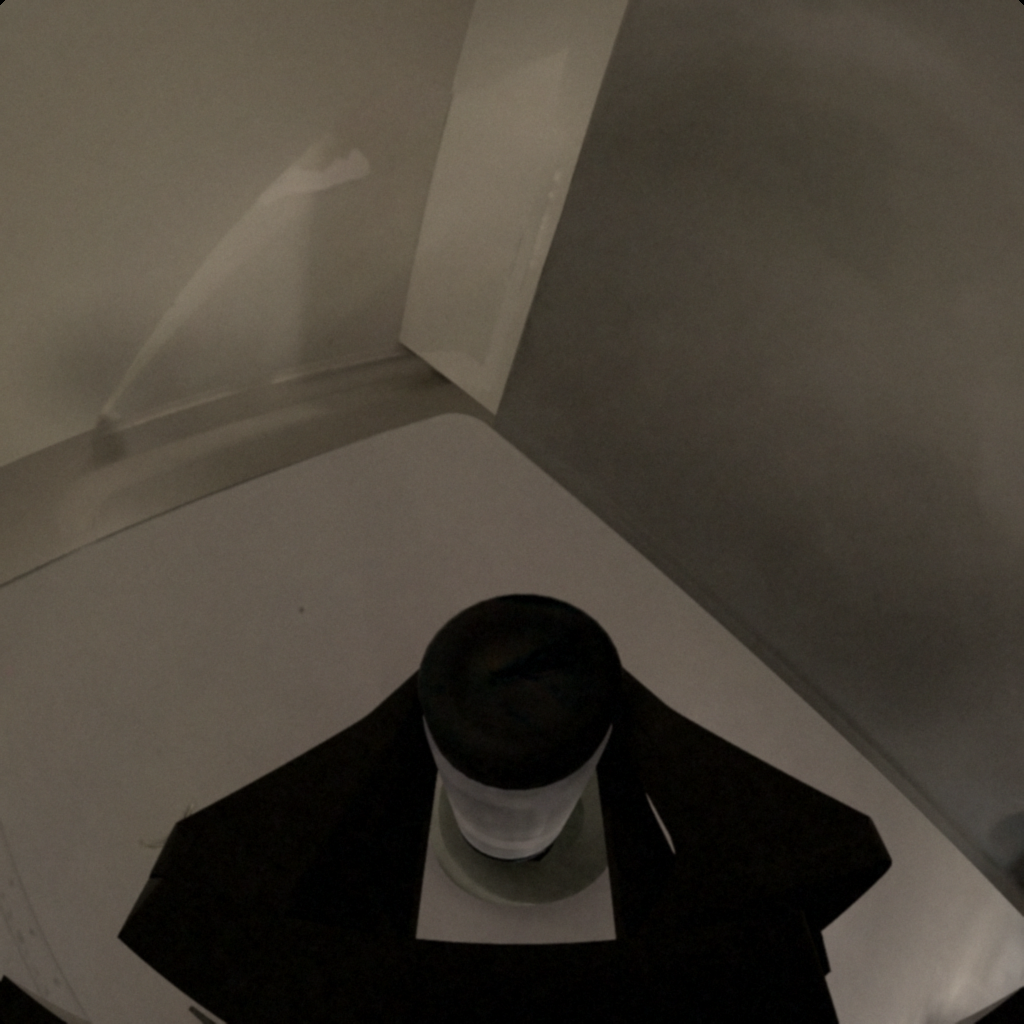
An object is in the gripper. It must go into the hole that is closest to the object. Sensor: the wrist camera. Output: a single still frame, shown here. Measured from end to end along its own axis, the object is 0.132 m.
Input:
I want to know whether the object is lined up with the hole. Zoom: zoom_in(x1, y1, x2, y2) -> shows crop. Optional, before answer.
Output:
zoom_in(180, 494, 710, 1024)
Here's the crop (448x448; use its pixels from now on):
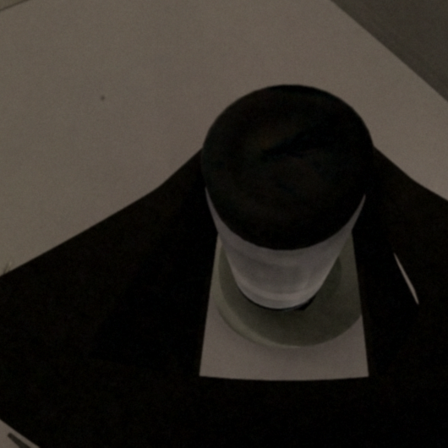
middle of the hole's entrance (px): [299, 269]
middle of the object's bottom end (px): [279, 268]
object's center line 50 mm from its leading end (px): [275, 245]
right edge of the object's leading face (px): [325, 268]
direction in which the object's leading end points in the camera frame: [0.02, 0.71, 0.71]
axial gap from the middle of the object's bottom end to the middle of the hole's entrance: 11.6 mm
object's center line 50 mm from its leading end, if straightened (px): [311, 242]
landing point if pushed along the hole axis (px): [274, 273]

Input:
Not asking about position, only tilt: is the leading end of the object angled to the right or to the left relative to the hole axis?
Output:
right

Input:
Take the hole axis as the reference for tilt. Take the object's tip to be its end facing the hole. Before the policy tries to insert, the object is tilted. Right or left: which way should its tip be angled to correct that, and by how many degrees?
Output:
Left, 15 degrees

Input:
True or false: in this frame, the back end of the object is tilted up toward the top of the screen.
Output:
False

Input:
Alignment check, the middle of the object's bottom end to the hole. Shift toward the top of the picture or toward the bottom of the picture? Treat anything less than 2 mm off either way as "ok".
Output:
up

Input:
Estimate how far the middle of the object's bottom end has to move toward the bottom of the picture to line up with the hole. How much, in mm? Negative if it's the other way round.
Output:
-2.5

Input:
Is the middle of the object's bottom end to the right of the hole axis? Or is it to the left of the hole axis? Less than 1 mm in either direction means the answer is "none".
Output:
left

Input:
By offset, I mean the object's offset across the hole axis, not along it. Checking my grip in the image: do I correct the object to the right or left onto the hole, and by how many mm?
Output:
Right, 13.3 mm
